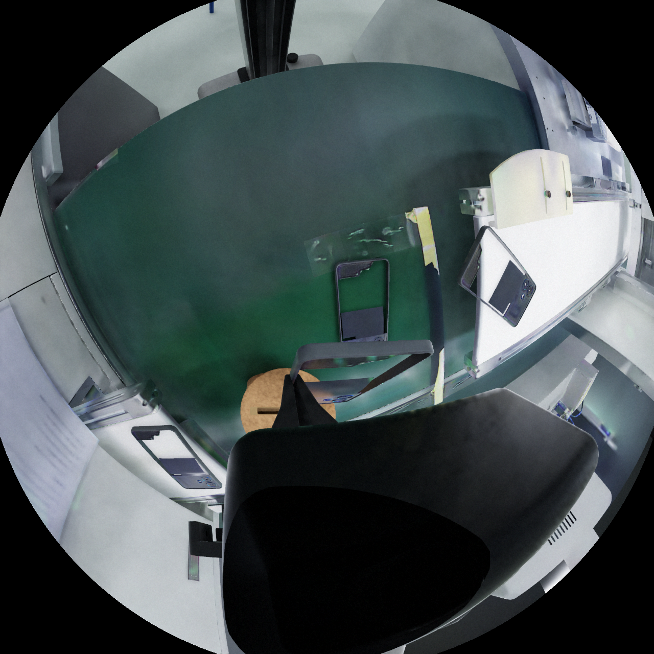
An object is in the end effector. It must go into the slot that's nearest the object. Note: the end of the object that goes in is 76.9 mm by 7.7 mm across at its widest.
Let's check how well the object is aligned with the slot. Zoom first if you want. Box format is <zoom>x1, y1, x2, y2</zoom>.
<zoom>230, 270, 470, 510</zoom>
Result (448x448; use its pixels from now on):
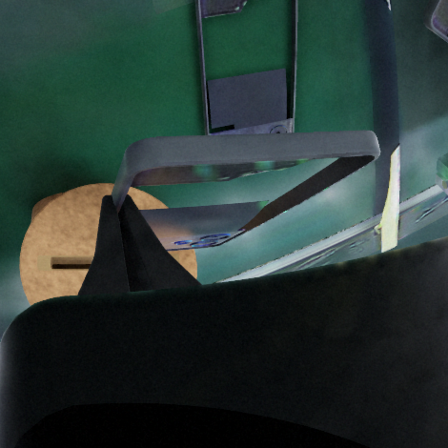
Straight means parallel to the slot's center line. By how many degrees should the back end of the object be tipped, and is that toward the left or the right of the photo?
4°, toward the left.
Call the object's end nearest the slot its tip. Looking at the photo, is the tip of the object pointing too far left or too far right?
It's pointing too far left.
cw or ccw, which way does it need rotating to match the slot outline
cw
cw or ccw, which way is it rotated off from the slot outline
ccw
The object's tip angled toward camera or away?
away
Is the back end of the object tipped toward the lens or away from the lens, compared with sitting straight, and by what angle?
Toward the lens, 8°
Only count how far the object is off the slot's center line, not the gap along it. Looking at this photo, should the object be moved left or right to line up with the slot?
It should be moved left.
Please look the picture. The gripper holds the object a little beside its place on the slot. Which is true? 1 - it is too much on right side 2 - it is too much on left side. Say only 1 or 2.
1
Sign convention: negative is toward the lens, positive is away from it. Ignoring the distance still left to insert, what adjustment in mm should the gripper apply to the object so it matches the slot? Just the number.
-11.5
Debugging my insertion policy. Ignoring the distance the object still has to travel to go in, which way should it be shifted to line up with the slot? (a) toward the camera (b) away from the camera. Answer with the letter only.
a
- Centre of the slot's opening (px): (109, 262)
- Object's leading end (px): (159, 246)
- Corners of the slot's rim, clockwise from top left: (50, 256), (166, 254), (167, 266), (50, 269)
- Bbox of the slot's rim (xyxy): [50, 254, 167, 269]
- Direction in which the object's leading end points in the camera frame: [-0.22, 0.46, 0.86]
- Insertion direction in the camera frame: [-0.21, 0.59, 0.78]
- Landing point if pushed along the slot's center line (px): (151, 261)
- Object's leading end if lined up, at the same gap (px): (112, 247)
